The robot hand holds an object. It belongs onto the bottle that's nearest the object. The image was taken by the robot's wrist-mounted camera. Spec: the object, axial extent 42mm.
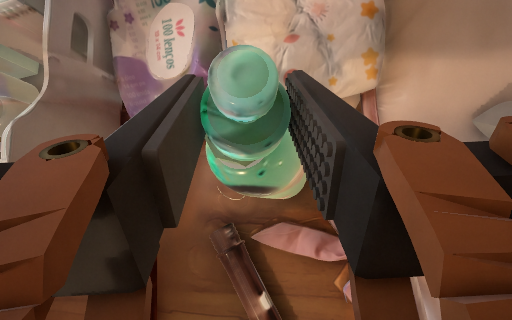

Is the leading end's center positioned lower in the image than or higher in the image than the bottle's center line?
higher
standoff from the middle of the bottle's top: 4.9 mm
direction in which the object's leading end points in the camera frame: [-0.01, 0.16, 0.99]
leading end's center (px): (246, 122)
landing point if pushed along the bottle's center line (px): (249, 125)
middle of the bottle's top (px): (233, 131)
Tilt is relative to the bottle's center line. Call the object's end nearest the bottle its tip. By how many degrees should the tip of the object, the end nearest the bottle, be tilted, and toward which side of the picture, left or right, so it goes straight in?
14.3° to the right
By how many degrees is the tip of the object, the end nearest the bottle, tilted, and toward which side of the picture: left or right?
14.3° to the left
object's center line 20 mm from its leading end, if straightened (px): (231, 105)
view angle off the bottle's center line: 24.3 degrees
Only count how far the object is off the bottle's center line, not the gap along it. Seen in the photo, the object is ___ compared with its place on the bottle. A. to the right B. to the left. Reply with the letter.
A
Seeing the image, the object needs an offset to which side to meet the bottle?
The left
